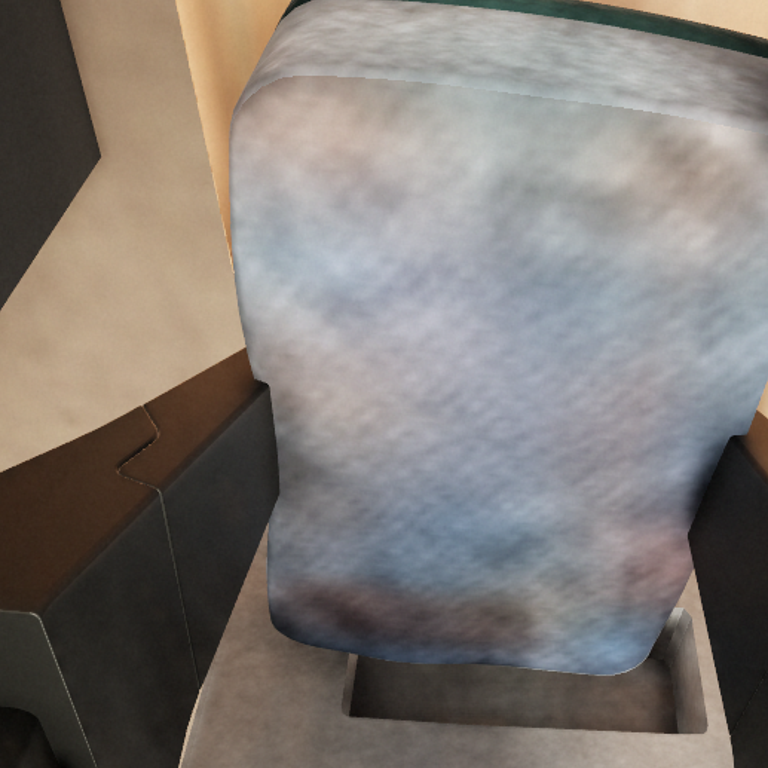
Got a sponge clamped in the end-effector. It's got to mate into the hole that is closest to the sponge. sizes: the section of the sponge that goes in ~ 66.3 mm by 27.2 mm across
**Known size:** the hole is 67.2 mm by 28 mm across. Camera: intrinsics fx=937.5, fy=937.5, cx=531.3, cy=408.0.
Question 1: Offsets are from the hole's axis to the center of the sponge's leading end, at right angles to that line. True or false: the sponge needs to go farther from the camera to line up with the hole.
False
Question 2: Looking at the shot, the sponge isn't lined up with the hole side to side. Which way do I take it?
Right
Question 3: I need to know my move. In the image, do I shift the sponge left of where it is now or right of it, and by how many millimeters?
Right of it, 13.6 mm
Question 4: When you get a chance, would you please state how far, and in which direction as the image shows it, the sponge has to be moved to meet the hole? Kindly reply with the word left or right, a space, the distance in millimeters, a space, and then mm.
right 13.6 mm
